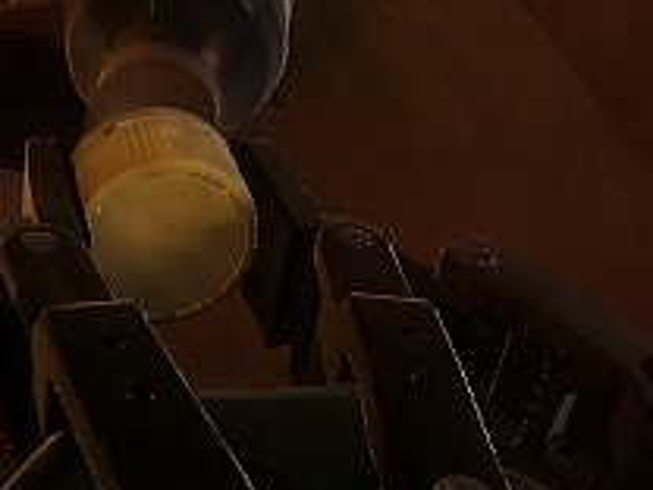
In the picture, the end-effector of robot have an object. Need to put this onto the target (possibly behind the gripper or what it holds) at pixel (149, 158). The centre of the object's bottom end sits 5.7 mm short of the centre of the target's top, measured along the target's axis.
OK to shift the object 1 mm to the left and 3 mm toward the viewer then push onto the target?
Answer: No. Tilt the object's rear end 15.1 deg to the left and 6.5 deg away from the viewer, pivoting on its leading end. Then make that move, and push it straight on.
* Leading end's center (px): [148, 191]
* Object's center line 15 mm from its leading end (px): [161, 233]
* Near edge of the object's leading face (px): [167, 106]
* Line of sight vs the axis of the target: 30.6 deg
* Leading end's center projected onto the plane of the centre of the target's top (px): [152, 175]
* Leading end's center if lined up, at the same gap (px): [145, 174]
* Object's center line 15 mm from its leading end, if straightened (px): [137, 237]
